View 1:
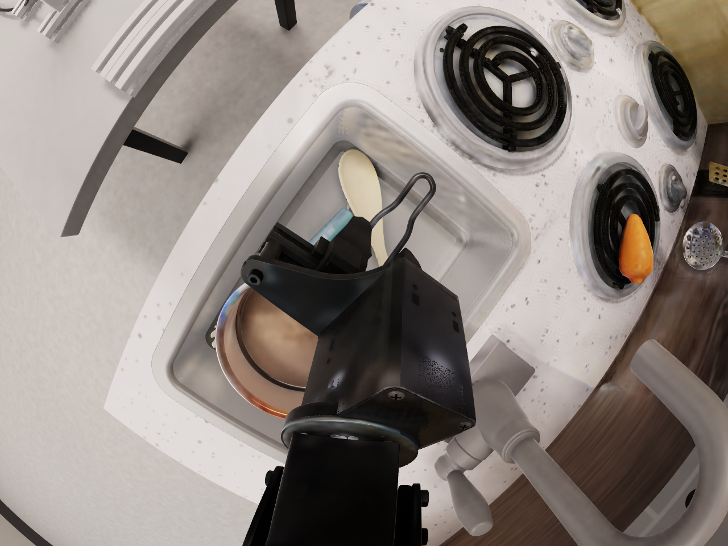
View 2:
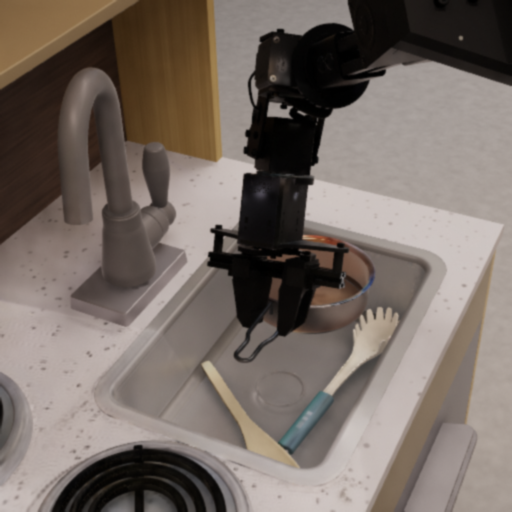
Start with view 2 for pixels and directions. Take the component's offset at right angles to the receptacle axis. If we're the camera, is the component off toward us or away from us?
away from us

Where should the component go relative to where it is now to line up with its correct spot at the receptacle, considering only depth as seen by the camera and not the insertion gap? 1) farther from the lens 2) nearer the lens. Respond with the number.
2

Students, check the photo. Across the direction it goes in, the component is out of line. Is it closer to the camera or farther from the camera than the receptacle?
Farther

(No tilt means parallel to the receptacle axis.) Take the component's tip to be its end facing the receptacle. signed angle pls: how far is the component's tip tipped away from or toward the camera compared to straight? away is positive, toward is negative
-4.9°

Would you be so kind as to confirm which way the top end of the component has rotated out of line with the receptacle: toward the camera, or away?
Away

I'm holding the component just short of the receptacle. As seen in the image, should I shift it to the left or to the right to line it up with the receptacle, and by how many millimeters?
To the left, 19.5 mm

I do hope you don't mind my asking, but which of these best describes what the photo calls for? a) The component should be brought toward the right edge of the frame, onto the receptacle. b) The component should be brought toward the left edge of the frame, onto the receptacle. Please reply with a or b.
b
